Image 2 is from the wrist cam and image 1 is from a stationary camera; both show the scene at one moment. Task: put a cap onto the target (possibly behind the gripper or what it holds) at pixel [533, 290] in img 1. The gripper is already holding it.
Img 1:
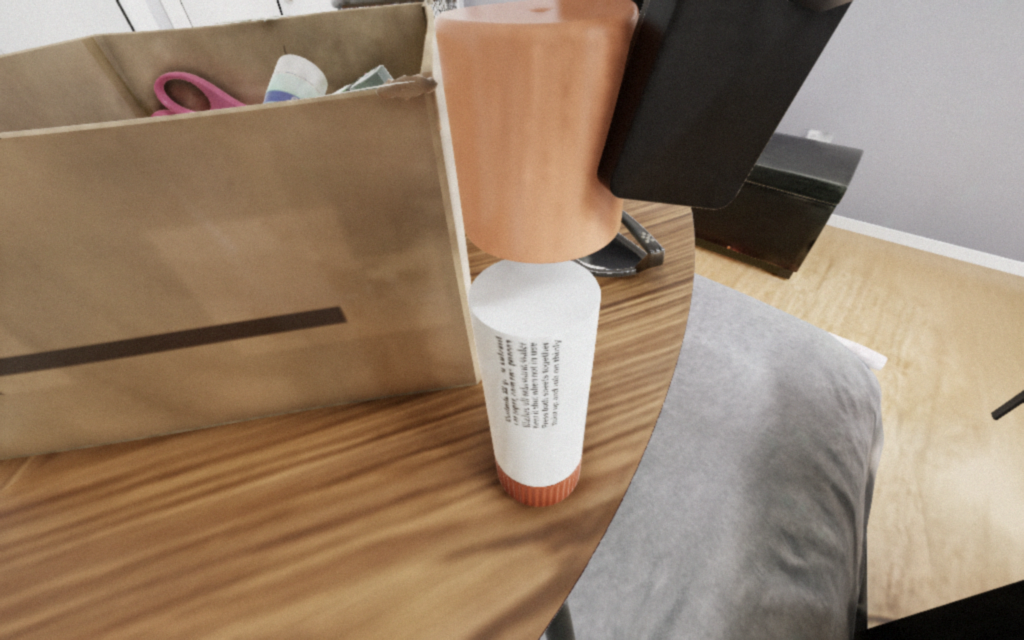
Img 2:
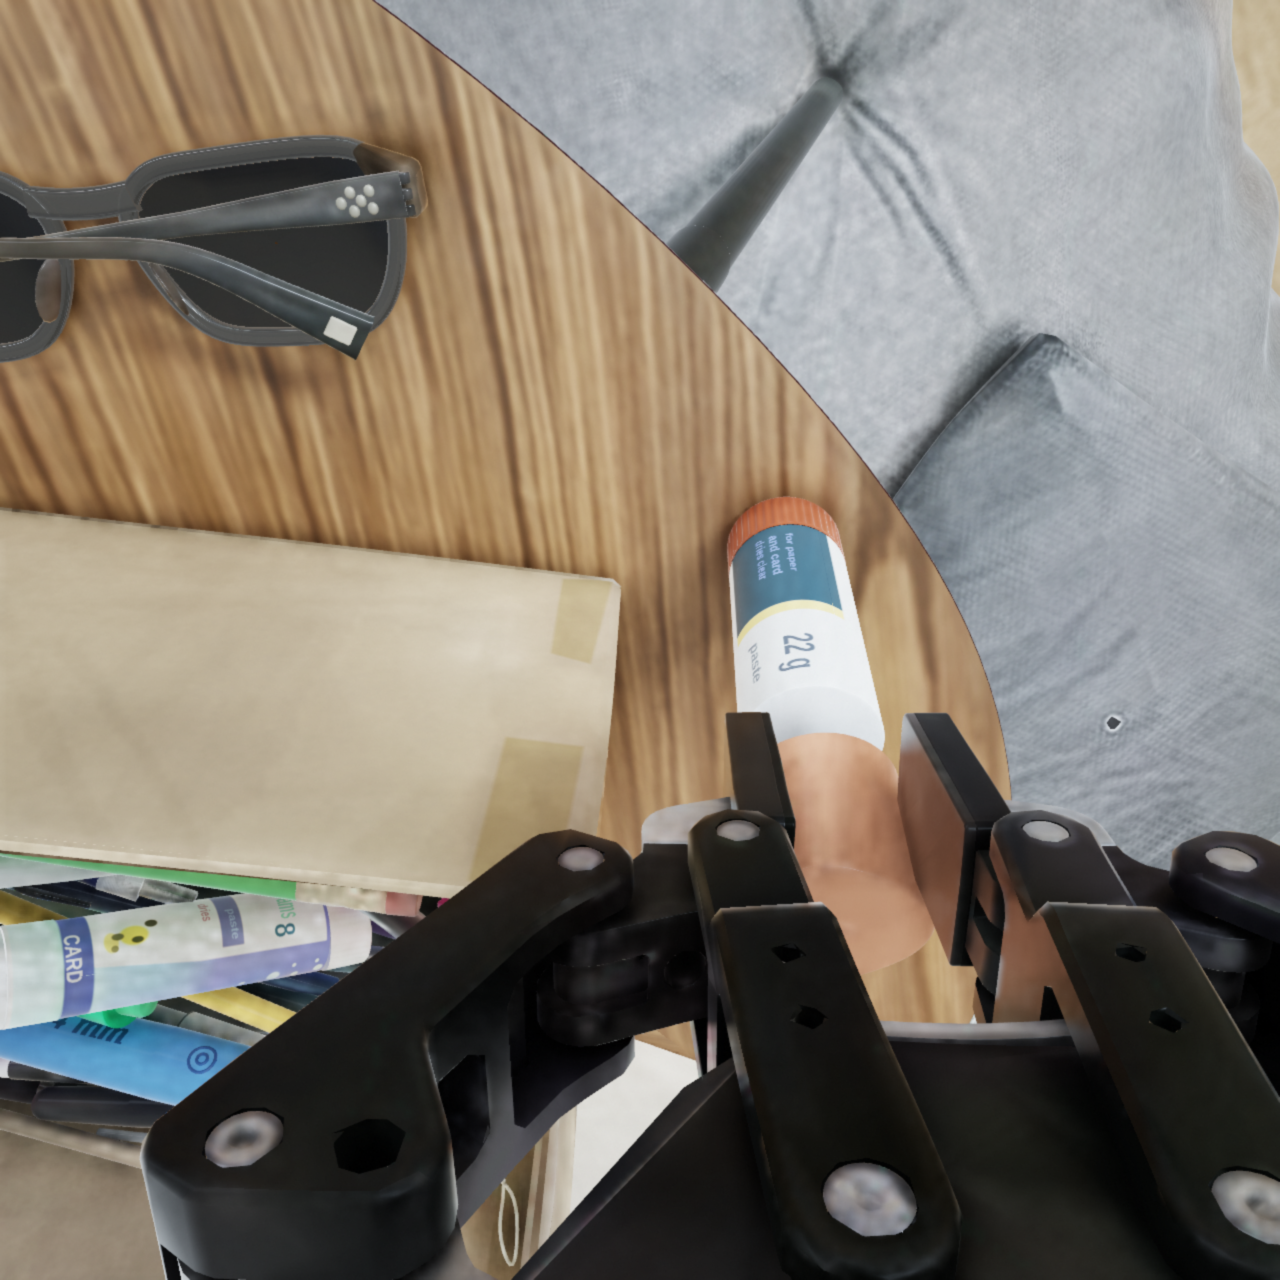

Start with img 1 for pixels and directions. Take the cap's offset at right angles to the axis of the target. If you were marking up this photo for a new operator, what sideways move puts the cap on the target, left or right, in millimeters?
Left, 2 mm
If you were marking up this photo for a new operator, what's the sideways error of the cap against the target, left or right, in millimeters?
Right, 2 mm
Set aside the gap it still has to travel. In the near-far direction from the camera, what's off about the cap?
It's too far from the camera.
